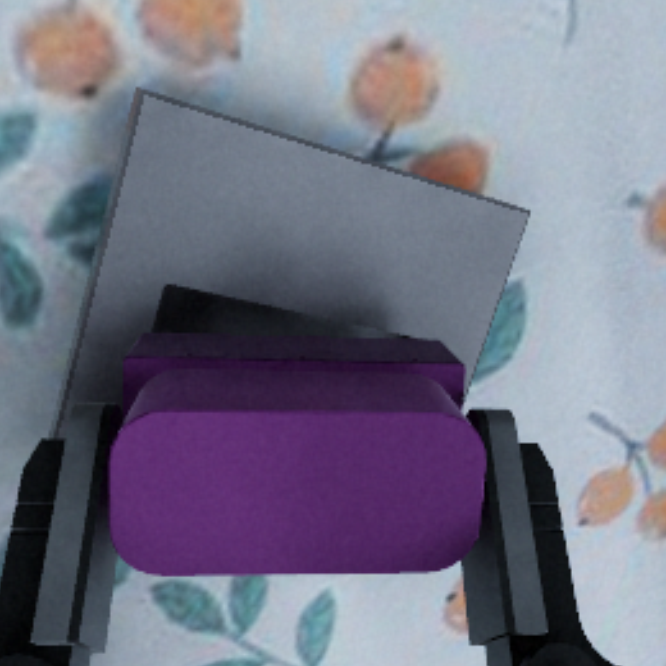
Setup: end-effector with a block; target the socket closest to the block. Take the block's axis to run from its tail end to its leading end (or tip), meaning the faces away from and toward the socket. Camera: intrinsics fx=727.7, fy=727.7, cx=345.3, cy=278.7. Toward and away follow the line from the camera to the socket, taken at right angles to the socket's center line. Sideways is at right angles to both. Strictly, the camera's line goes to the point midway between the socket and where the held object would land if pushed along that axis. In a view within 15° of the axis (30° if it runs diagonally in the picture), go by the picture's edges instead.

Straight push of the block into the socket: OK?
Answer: No. Tilt the block's tail end 7 deg to the right and 11 deg further from the camera, pivoting on its leading end. Turn it 14 deg clockwise, as seen from its tail end. Shift the block 2.2 mm to the right. Then push it straight in.
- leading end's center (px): (291,408)
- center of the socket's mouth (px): (290,385)
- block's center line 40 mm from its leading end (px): (301,491)
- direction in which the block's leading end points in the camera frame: [-0.11, -0.16, 0.98]
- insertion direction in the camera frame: [-0.31, -0.25, 0.92]
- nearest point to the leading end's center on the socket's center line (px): (301,404)
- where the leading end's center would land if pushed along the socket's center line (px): (281,389)
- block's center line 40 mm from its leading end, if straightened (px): (350,509)
